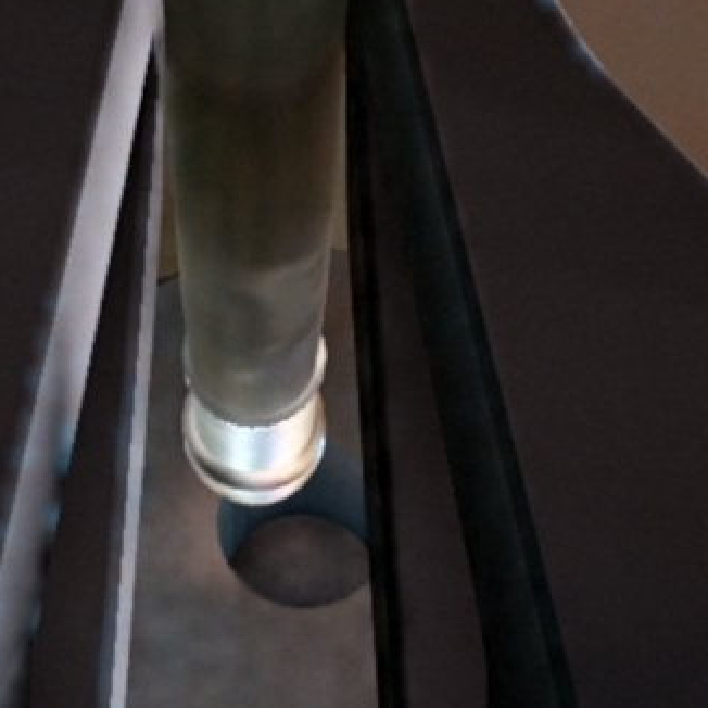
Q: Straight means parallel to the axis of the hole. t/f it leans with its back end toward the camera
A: true

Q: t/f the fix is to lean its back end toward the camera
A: false

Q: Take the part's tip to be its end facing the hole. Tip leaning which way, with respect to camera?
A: Away from the camera.

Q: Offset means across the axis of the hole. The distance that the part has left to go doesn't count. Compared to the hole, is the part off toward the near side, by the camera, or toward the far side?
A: Toward the far side, 5.7 mm.

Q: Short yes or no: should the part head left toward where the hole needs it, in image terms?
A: No

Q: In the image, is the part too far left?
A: Yes
